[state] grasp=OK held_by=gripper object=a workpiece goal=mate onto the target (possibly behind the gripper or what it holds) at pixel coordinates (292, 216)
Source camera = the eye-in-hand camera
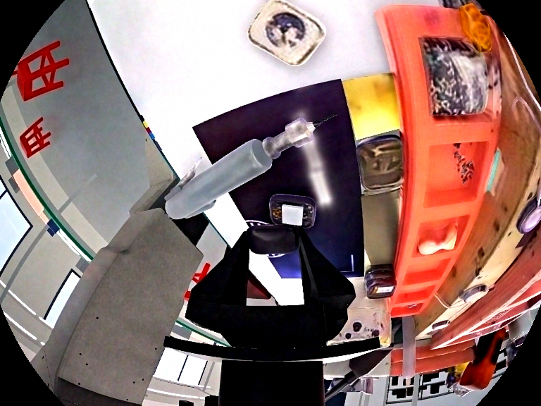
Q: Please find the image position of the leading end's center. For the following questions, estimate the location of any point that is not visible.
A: (273, 239)
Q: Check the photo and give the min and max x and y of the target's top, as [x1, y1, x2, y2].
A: [281, 206, 303, 226]
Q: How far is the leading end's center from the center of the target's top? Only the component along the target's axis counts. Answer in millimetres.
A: 35 mm
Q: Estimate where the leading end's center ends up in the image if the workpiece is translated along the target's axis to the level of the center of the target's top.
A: (281, 209)
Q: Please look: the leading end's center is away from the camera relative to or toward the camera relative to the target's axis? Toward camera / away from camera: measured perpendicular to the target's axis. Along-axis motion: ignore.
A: Toward
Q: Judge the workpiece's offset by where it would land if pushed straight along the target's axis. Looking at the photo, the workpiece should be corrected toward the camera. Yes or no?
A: No
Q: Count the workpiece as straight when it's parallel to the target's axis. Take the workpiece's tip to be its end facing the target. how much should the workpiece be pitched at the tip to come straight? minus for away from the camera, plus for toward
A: +3.8°
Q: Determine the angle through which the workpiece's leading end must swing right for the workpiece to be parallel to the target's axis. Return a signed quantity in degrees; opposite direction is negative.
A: 12.7
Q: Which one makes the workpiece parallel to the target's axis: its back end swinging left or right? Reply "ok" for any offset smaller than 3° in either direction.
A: Left
